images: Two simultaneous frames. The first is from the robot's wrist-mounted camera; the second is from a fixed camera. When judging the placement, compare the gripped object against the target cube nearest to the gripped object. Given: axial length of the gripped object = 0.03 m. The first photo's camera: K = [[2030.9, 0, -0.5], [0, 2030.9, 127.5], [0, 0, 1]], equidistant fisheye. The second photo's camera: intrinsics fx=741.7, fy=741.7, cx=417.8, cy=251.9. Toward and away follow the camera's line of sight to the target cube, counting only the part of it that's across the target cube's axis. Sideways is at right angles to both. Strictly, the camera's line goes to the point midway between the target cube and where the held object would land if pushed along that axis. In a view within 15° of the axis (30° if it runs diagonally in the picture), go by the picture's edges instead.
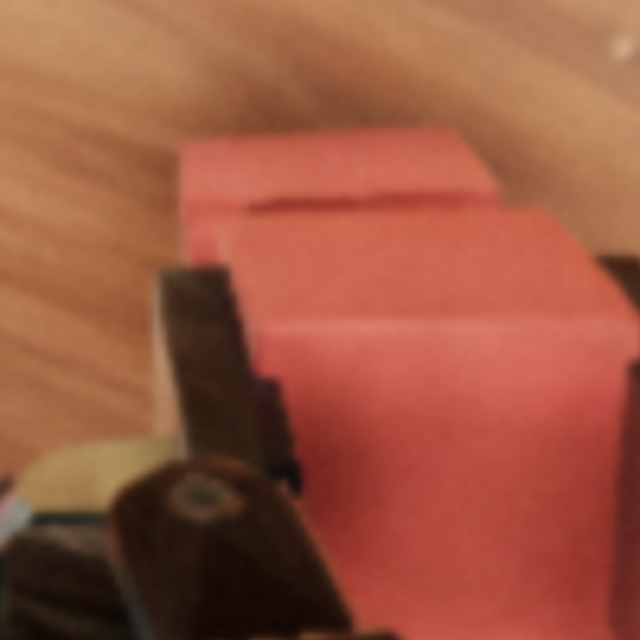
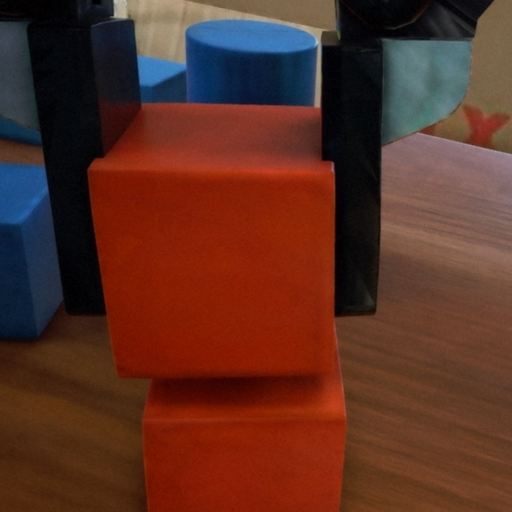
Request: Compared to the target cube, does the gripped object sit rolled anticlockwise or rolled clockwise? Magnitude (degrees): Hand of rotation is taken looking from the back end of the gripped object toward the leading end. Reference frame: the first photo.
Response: 3 degrees clockwise
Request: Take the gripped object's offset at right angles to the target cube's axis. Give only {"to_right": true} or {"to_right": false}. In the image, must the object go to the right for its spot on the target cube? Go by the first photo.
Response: {"to_right": false}
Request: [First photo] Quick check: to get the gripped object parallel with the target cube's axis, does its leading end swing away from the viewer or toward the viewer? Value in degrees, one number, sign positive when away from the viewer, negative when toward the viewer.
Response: 4
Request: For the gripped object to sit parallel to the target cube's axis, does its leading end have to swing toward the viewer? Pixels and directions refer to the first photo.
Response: No
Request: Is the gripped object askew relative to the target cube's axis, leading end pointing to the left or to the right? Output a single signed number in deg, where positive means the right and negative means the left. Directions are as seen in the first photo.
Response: -2
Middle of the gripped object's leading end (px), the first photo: (379,365)
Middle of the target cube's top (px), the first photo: (350,352)
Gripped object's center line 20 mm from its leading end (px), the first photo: (421,449)
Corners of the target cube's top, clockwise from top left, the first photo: (183,203), (502,183), (507,493), (200,514)
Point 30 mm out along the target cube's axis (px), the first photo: (387,462)
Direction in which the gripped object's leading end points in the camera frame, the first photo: [0.01, -0.22, 0.98]
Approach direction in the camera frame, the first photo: [0.07, -0.18, 0.98]
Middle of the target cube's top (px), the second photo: (250,356)
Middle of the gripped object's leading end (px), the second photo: (237,323)
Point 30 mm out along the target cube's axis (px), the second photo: (252,184)
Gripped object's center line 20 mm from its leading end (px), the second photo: (230,203)
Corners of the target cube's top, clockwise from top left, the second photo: (166,303), (334,305), (348,418), (139,422)
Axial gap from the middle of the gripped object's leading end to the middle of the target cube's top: 6.9 mm
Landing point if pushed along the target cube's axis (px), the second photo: (237,359)
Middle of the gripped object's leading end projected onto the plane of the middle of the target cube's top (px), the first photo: (370,343)
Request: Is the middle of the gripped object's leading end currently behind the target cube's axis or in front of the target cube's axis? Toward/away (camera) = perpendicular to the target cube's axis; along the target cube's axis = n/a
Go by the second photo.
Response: In front
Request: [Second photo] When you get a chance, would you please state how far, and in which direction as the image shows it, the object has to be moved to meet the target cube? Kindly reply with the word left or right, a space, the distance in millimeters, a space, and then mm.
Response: right 1.9 mm
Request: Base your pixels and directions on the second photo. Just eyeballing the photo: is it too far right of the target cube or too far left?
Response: It's too far left.
